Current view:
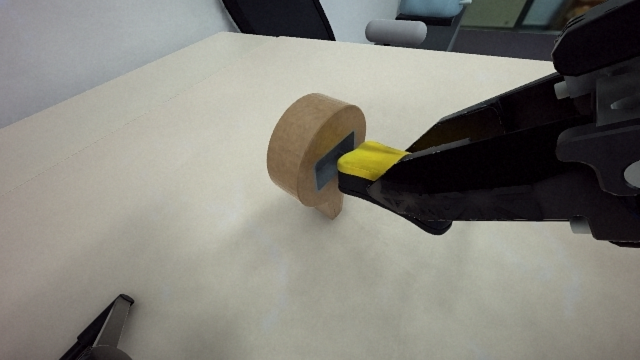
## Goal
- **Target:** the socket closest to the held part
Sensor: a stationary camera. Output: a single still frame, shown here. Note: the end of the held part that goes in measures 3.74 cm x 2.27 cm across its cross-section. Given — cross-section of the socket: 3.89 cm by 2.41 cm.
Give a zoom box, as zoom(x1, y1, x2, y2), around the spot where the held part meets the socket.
zoom(290, 110, 390, 210)
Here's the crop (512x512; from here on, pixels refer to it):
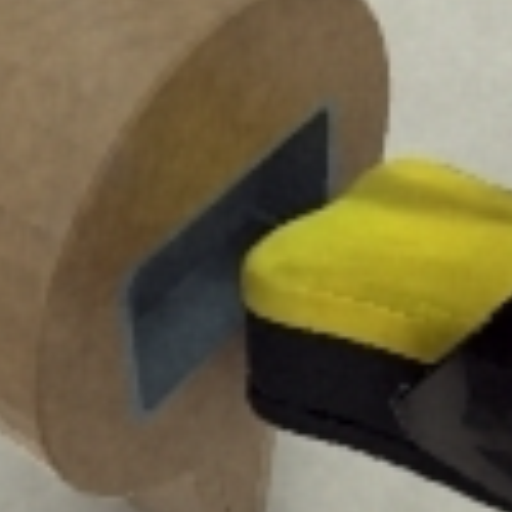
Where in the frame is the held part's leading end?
[310, 274]
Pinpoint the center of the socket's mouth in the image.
[237, 259]
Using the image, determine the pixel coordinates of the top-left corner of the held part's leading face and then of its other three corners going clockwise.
[228, 249], [380, 153], [377, 295], [238, 401]
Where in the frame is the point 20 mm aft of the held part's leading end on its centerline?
[445, 321]
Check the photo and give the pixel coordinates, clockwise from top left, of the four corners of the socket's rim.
[124, 281], [331, 100], [324, 242], [143, 418]
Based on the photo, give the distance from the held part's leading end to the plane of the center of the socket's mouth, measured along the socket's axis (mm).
4.3 mm
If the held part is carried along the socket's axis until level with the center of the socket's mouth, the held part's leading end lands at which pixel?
[284, 261]
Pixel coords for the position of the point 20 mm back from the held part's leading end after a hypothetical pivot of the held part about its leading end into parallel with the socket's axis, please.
[444, 343]
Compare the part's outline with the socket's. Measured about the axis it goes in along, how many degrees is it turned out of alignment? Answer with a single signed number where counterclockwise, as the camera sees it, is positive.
-11 degrees
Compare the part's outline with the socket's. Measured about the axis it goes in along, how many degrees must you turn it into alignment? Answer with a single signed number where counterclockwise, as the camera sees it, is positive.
+11 degrees
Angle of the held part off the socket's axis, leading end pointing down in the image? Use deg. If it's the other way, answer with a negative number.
+7
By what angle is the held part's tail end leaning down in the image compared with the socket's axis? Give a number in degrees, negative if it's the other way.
-7
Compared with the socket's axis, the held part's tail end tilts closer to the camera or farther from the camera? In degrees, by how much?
closer, 9°
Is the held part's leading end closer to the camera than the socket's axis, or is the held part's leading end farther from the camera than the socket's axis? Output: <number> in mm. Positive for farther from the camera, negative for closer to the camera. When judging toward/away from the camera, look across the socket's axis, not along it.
+12.6
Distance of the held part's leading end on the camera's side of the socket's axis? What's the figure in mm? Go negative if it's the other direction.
-12.6
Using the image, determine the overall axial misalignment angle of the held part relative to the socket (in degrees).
11°
